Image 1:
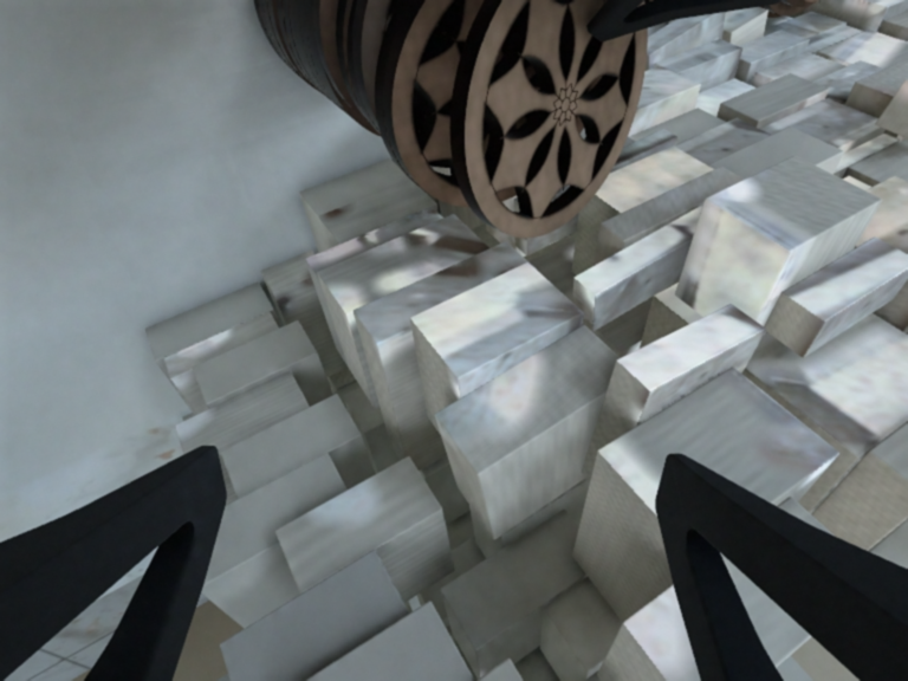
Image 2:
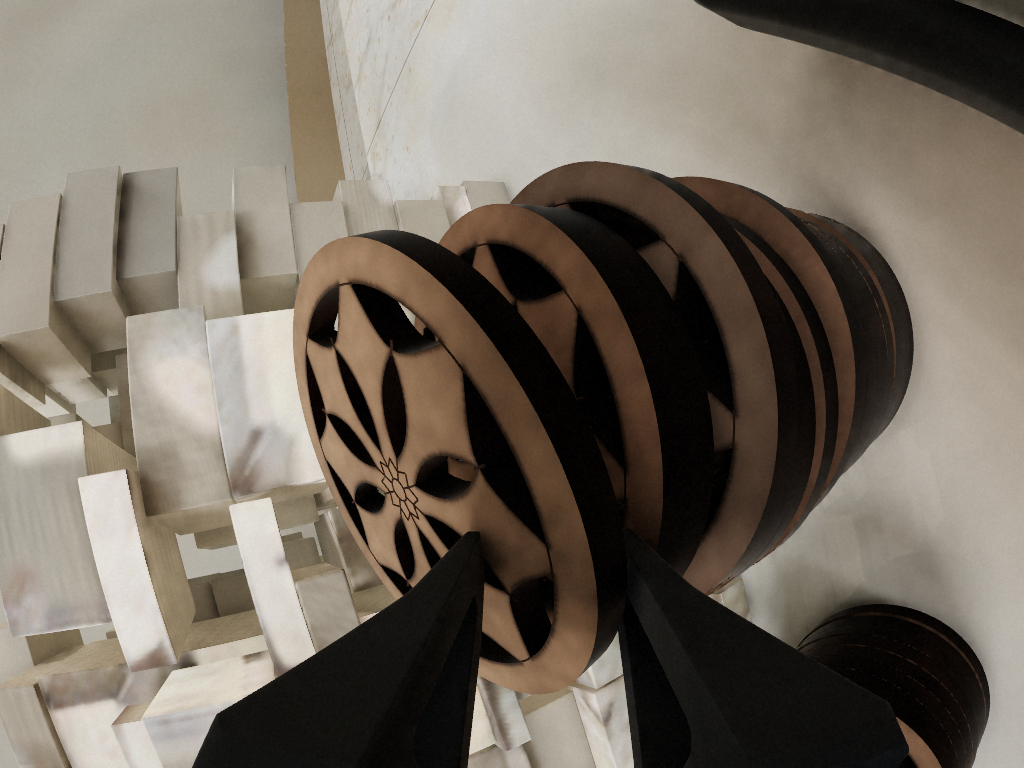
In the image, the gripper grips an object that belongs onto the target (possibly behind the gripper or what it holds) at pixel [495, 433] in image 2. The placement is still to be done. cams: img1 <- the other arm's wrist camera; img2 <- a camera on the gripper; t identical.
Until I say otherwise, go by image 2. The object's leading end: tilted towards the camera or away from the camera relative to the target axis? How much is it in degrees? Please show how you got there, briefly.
If it were straight, the object would be seen about 71° from end-on
It's seen about 65° from end-on
Its back end leans 71 - 65 = 6° towards the camera, so its leading end points away from the camera
Answer: Away, 6°

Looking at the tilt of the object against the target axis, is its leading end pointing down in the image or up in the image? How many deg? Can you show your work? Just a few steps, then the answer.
Leading end at (427, 475)
10 mm back along its center line: (398, 490)
If it were straight, that would be at (394, 483)
The difference has a component of 7.5 px down in the image
At about 3.64 px/mm, that's 7.5 / 3.64 = 2.1 mm
Its back end leans asin(2.1 / 10) = 12° that way, so its leading end points up in the image
Answer: Up, 12°

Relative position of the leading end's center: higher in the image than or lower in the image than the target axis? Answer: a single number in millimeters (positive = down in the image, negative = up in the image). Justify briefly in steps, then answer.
Leading end at (427, 475), target at (495, 433)
Gap along the axis ≈ 25.0 mm
Pushed straight on, it lands at (503, 456)
Its miss has a component of 24.6 px down in the image
Scale that way ≈ 3.28 px/mm
Offset = 24.6 / 3.28 = 7.5 mm
Answer: +7.5
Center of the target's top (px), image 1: (509, 89)
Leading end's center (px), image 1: (550, 101)
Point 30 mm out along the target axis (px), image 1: (544, 111)
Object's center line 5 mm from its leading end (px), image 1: (558, 103)
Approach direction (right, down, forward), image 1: [-0.51, -0.62, 0.59]
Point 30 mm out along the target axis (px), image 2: (403, 453)
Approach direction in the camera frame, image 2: [0.85, -0.15, 0.51]
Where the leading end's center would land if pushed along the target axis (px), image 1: (521, 83)
